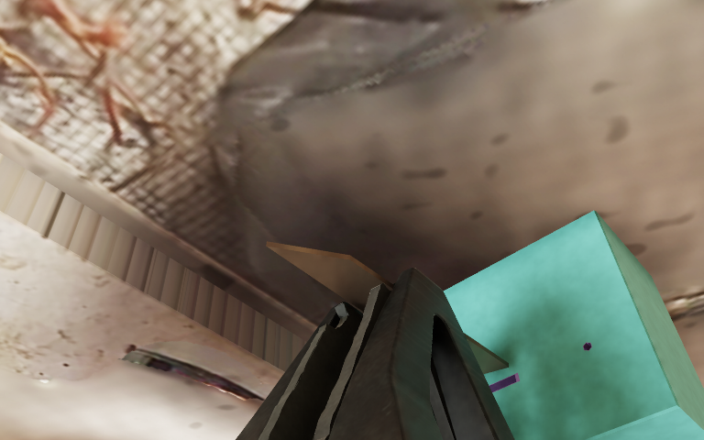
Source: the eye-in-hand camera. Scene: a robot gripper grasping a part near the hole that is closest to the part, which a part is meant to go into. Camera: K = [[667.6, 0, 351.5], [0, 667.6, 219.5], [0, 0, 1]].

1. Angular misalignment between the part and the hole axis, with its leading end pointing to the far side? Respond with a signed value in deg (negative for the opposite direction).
1

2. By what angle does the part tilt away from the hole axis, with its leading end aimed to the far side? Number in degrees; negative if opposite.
1

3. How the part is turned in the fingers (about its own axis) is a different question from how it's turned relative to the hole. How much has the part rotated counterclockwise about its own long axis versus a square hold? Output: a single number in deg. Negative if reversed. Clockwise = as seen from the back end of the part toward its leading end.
-8

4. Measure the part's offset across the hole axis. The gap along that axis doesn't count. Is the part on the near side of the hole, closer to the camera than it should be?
No

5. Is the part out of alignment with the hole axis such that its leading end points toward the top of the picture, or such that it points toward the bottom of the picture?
Up

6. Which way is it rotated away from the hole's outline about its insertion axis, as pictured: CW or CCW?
CW

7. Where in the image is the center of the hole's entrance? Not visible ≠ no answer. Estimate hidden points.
[491, 389]

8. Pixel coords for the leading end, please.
[486, 371]

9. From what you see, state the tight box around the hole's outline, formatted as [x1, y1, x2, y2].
[466, 374, 516, 403]

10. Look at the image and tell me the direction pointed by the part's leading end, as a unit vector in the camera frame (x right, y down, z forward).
[0.66, 0.49, 0.57]

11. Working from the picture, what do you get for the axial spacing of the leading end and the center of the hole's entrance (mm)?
1.6 mm

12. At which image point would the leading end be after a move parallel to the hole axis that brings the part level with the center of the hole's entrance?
[489, 374]

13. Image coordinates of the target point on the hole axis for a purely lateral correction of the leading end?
[487, 386]

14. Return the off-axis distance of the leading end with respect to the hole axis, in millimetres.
3.6 mm
